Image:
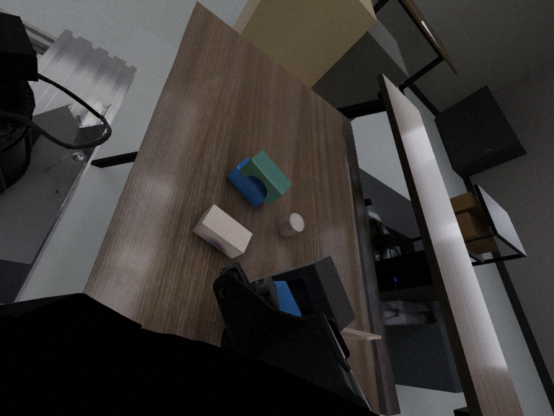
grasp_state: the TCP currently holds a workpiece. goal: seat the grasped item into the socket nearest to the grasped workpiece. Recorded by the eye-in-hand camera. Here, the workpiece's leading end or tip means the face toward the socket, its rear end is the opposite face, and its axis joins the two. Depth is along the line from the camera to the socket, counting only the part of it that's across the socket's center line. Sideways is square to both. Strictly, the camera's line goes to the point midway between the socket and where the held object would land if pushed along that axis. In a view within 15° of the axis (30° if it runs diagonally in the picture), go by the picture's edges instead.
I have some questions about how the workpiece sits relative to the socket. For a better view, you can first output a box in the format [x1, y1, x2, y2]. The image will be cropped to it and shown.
[210, 190, 350, 330]
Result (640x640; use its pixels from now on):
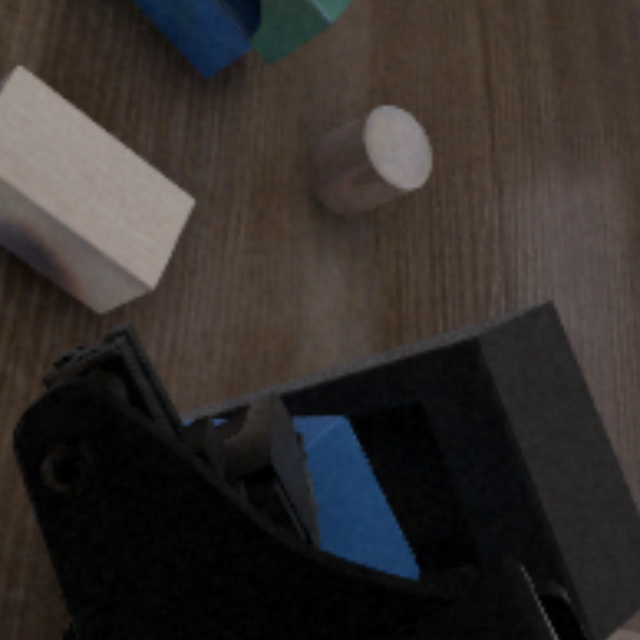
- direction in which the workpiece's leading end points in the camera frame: [0.67, -0.36, 0.65]
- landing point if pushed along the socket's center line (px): [319, 464]
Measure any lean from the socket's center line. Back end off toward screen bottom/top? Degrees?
Toward screen bottom, 11°
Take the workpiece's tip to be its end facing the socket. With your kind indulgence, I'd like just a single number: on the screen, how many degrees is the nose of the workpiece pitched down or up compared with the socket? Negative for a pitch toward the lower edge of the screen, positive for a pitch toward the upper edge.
+11°
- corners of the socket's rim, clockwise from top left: [212, 452], [421, 400], [495, 593], [266, 609]
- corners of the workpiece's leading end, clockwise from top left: [149, 419], [346, 412], [425, 575], [214, 548]
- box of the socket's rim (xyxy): [212, 400, 495, 609]
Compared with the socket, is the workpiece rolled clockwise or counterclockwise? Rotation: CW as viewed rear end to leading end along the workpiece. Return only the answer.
clockwise
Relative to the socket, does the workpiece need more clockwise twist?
No.
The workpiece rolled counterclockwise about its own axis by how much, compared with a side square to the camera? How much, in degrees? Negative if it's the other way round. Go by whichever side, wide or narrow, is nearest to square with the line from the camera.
-23
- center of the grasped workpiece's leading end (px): [272, 488]
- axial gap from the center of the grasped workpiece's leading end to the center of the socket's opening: 11.9 mm
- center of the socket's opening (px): [336, 514]
